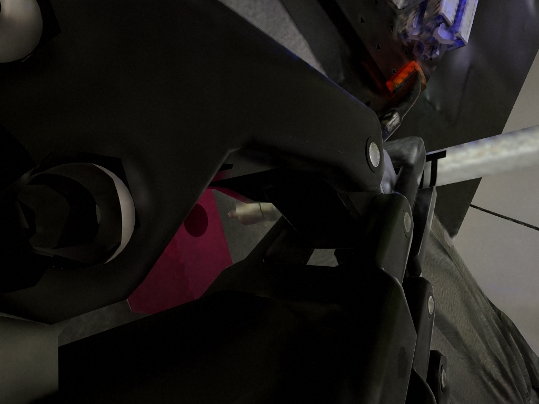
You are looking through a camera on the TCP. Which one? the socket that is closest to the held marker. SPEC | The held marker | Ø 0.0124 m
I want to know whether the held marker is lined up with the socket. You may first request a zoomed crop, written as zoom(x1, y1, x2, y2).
zoom(150, 140, 290, 280)
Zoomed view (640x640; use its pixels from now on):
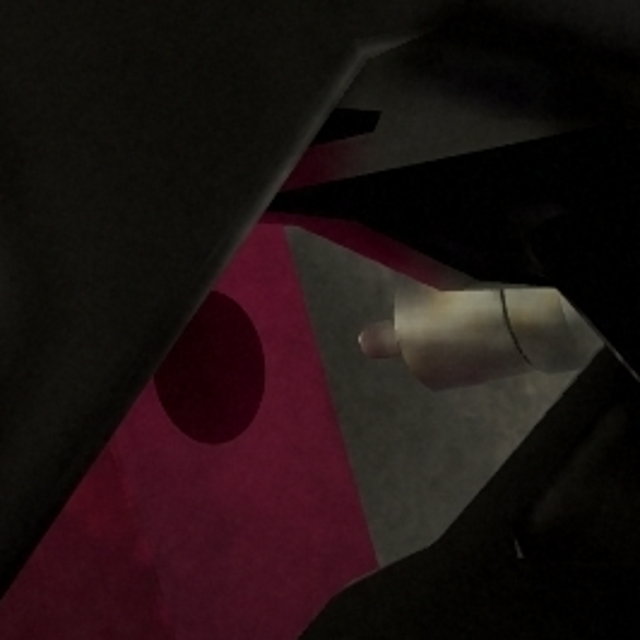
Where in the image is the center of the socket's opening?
(211, 366)
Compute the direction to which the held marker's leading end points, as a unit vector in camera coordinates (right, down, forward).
[-0.87, 0.20, 0.46]
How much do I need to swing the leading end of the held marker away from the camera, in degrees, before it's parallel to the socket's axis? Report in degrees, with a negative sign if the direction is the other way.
4
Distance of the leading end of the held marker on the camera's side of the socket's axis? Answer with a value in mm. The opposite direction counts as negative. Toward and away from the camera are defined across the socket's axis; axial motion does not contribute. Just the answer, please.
-7.4
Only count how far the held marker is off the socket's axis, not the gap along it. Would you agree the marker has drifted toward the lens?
No
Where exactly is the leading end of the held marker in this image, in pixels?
(363, 344)
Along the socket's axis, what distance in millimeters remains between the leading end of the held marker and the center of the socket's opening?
12.0 mm
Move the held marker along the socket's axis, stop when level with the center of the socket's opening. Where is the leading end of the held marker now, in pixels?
(266, 358)
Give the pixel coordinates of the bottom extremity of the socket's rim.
(221, 443)
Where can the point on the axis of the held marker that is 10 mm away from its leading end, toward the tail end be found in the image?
(453, 323)
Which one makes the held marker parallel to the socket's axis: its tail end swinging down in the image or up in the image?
Down
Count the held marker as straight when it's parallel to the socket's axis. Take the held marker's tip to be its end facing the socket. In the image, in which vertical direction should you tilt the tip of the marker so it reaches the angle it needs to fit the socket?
Up
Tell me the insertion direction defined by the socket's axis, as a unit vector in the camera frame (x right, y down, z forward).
[-0.84, 0.13, 0.52]
